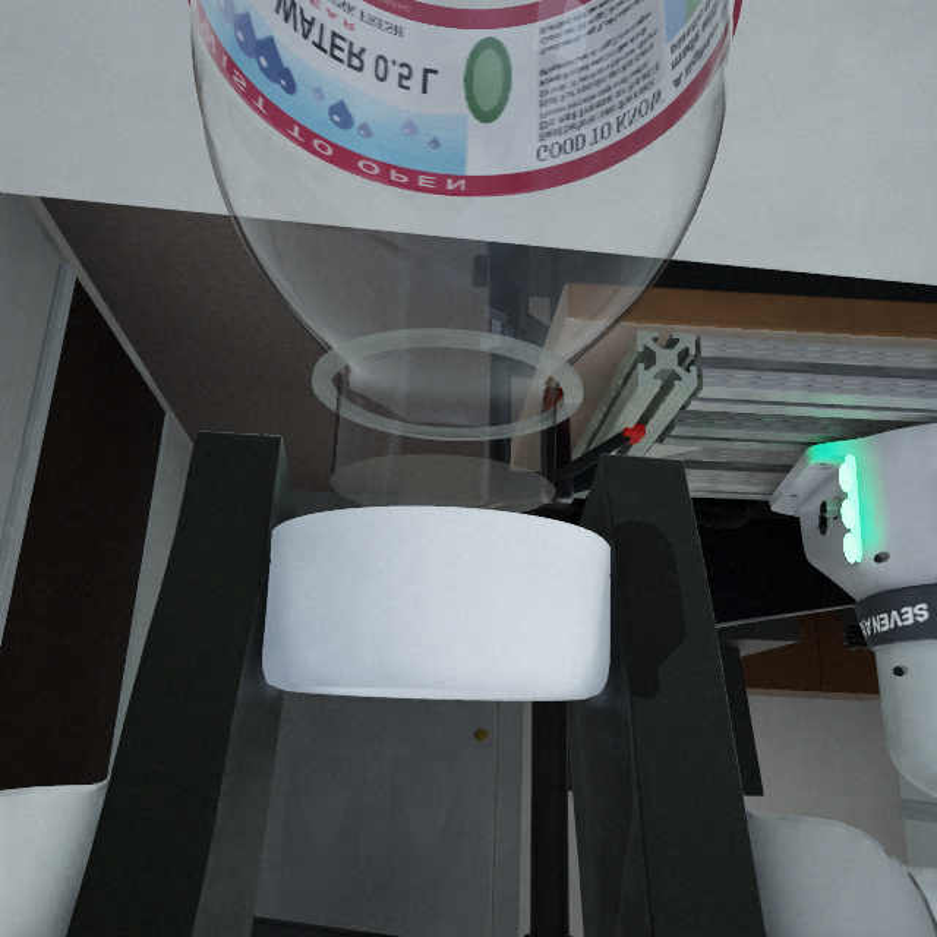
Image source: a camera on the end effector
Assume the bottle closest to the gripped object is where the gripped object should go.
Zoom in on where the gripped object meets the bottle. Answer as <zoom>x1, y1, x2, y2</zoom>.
<zoom>220, 270, 750, 800</zoom>
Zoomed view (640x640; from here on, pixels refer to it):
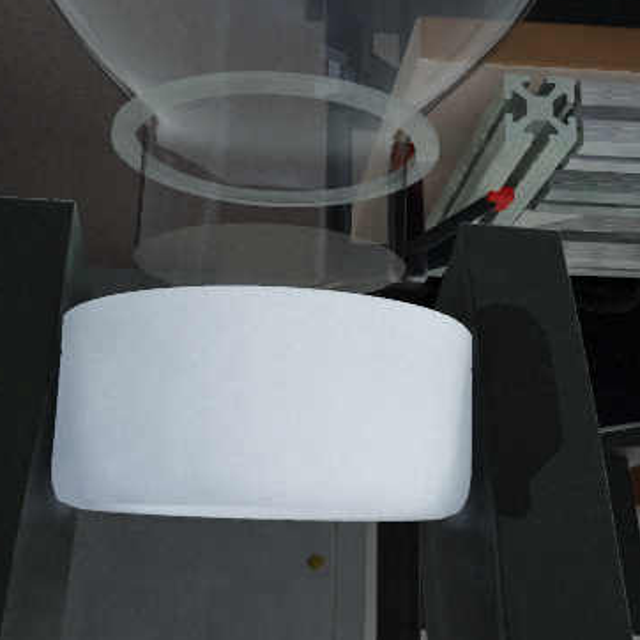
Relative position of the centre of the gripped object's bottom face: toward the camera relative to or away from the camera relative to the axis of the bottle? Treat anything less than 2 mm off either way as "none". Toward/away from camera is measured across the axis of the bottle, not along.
Toward
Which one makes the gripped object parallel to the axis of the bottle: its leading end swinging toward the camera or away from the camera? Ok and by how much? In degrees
Away, 1°
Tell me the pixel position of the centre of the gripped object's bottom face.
(266, 336)
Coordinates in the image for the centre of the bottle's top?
(269, 266)
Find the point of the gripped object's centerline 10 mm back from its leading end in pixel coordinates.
(260, 485)
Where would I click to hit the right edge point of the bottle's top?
(406, 273)
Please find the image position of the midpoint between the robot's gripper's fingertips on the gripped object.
(267, 300)
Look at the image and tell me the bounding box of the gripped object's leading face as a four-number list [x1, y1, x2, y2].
[54, 283, 475, 371]
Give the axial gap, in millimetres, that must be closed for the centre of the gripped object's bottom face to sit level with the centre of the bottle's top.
8.5 mm
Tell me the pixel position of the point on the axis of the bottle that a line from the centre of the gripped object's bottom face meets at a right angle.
(264, 368)
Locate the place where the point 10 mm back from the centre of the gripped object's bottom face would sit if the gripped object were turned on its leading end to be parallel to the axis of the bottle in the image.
(258, 485)
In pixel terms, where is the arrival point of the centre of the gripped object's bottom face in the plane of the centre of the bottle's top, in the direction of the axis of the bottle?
(272, 218)
